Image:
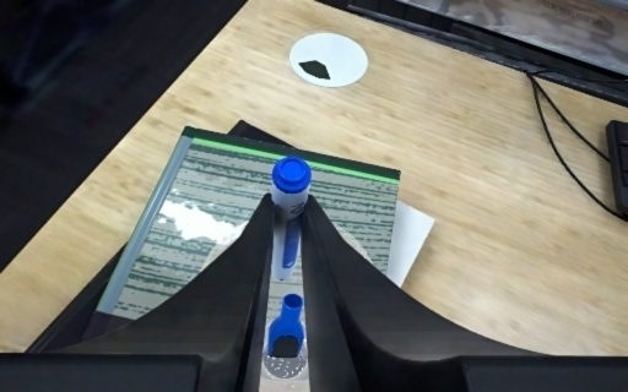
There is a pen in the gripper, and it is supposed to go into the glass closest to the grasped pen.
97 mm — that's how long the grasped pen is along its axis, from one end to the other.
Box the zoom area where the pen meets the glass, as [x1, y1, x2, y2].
[50, 42, 400, 392]
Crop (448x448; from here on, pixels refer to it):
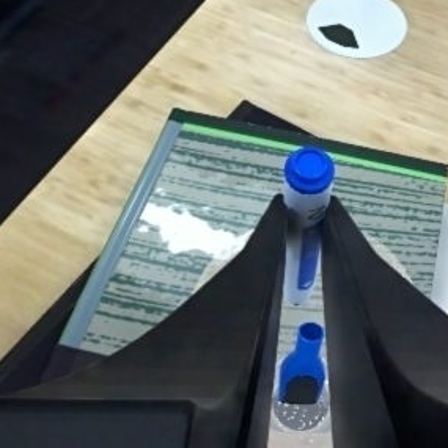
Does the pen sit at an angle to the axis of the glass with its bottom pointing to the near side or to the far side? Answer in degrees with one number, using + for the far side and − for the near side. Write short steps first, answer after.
If it were straight, the pen would be seen about 23° from end-on
It's seen about 17° from end-on
Its top leans 23 - 17 = 6° to the near side, so its bottom points to the far side
=> 6
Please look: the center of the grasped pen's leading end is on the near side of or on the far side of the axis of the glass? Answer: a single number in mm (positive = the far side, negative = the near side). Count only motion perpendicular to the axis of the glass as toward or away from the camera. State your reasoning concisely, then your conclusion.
Bottom at [296, 302], glass at [306, 317]
Gap along the axis ≈ 1.2 mm
Pushed straight in, it lands at [296, 304]
Its miss has a component of 13.5 px to the far side
Scale that way ≈ 2.79 px/mm
Offset = 13.5 / 2.79 = 4.8 mm
=> 4.8
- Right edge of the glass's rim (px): [416, 321]
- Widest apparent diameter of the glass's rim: 223 px
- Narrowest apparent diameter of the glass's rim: 211 px
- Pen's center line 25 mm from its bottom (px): [299, 278]
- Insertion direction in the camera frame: [-0.07, 0.54, 0.84]
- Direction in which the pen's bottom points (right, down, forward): [-0.09, 0.44, 0.89]
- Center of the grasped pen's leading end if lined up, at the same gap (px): [306, 316]
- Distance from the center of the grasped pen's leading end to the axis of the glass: 6.0 mm
